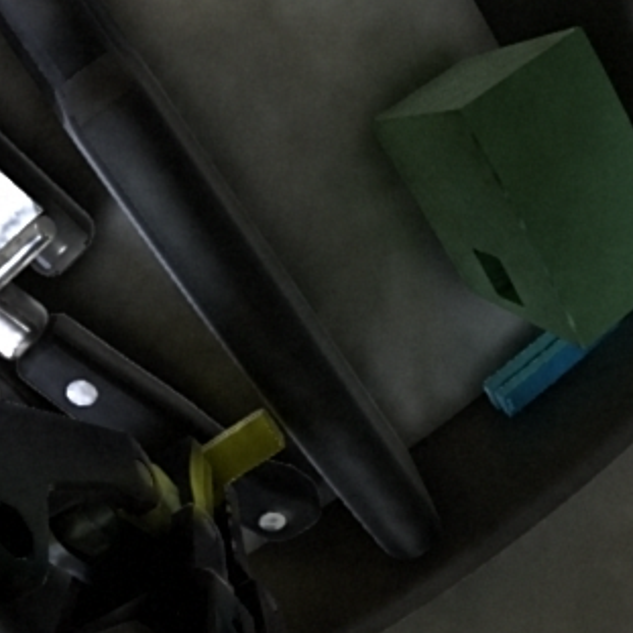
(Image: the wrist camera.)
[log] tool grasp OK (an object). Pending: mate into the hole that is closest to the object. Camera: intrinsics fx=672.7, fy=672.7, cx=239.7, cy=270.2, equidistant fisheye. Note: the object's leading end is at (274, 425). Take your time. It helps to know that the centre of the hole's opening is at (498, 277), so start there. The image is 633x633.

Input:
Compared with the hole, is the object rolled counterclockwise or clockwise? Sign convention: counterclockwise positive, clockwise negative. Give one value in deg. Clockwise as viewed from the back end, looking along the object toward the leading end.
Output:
14

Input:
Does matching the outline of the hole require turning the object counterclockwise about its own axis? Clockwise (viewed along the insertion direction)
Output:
no

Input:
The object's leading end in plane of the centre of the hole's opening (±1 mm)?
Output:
no
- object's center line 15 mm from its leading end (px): (221, 459)

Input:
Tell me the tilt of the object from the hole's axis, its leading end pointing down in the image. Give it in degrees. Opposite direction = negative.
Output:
1
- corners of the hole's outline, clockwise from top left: (471, 247), (498, 257), (525, 308), (497, 295)

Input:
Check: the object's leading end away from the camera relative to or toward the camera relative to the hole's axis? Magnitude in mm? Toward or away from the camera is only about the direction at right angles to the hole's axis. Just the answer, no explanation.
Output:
away, 2.6 mm

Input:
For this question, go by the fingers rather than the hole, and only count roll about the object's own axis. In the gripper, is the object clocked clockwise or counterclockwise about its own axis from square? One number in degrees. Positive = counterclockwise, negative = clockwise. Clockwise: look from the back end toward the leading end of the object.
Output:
15

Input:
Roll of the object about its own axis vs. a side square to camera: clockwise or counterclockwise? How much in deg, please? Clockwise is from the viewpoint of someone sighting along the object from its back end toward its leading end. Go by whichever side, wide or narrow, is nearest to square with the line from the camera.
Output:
clockwise, 10 deg
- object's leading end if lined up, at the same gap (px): (278, 433)

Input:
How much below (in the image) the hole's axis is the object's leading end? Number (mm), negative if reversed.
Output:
-1.9

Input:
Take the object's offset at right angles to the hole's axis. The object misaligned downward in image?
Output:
No
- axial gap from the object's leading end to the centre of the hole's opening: 62.9 mm
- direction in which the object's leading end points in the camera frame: [0.83, -0.56, -0.03]
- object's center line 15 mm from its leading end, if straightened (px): (222, 460)
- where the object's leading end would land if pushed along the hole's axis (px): (491, 272)
